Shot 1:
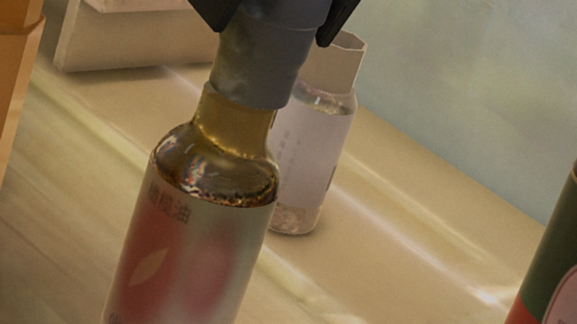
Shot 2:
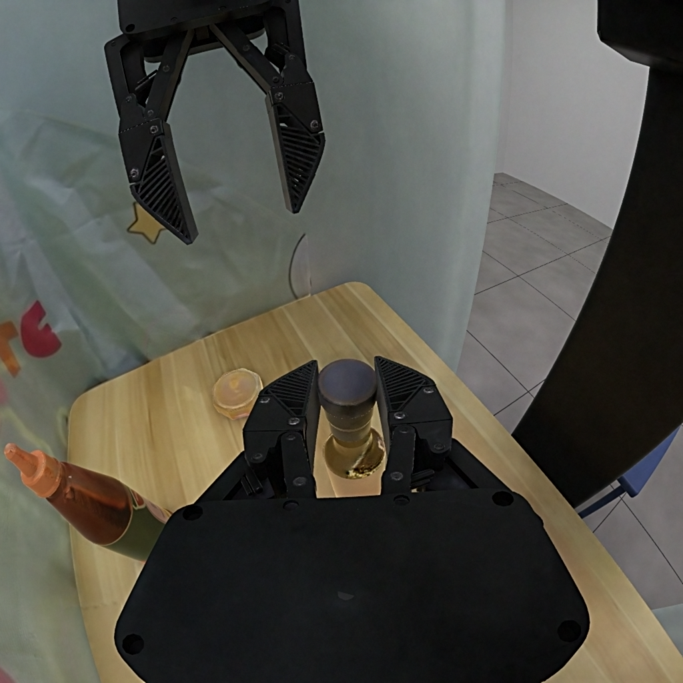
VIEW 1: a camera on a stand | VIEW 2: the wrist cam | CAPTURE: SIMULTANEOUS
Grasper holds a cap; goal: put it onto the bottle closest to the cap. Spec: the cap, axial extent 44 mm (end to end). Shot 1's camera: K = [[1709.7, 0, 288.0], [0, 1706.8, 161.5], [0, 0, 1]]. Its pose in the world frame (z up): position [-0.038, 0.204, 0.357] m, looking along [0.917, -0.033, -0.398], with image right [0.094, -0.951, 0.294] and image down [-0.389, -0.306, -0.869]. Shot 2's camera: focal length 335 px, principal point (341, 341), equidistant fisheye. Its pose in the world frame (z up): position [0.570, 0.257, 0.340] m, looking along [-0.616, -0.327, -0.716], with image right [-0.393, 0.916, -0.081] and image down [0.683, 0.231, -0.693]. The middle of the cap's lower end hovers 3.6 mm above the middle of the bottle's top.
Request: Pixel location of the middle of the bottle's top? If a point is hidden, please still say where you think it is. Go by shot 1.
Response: (240, 96)
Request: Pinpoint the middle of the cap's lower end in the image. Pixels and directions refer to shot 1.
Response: (248, 90)
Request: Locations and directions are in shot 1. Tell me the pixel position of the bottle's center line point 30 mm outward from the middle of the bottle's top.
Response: (267, 12)
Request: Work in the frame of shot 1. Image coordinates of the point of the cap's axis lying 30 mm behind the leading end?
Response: (275, 7)
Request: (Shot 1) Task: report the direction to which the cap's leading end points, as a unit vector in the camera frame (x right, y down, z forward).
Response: [-0.29, 0.86, 0.43]
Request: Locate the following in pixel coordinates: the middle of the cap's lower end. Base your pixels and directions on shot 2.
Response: (350, 424)
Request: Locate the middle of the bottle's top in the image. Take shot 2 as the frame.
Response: (351, 430)
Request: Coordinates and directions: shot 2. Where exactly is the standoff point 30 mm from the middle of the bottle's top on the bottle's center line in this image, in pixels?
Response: (348, 405)
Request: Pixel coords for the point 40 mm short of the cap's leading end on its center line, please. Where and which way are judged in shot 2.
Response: (346, 385)
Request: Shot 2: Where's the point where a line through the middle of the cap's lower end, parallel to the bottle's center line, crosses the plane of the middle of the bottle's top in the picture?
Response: (350, 427)
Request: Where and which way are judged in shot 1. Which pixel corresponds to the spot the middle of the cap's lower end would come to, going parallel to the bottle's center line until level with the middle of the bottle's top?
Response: (245, 100)
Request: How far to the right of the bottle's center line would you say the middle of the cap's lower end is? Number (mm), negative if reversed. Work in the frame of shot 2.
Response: -0.5
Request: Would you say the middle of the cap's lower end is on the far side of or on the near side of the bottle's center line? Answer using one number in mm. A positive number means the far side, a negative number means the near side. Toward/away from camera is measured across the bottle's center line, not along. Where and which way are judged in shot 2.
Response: 3.0
